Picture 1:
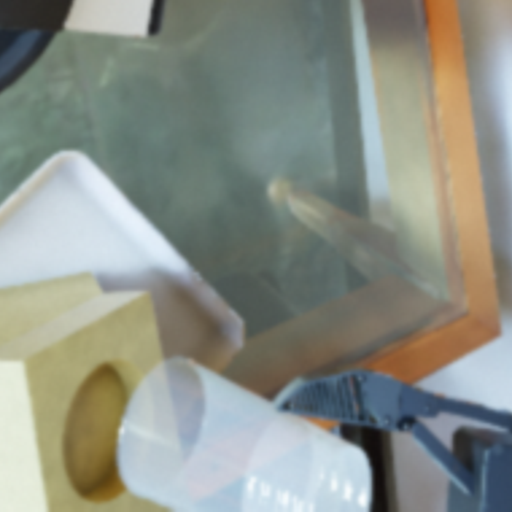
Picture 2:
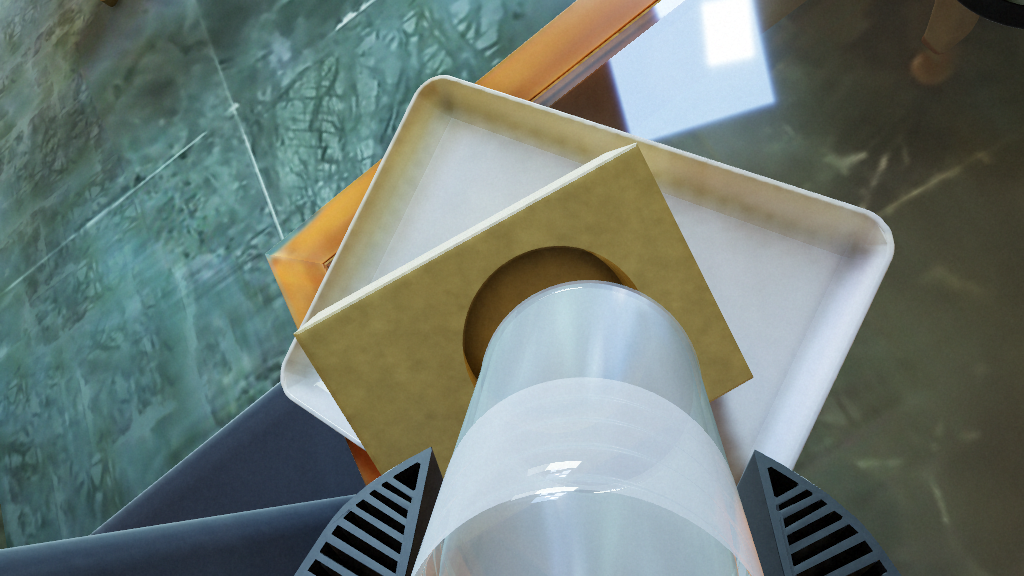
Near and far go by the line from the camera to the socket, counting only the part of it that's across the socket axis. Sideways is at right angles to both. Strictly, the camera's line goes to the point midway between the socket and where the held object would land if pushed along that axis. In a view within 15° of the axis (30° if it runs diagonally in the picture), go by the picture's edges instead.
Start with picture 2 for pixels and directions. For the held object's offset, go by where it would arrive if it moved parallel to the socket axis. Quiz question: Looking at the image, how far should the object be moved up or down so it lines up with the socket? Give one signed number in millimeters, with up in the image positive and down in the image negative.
+7.6 mm
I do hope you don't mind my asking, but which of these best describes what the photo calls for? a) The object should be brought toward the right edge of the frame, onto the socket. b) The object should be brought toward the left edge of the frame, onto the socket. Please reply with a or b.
b
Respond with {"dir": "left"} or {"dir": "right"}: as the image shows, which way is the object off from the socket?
{"dir": "right"}
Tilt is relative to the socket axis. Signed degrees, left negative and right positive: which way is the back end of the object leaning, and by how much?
-13°
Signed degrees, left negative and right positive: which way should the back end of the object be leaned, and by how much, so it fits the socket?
+13°
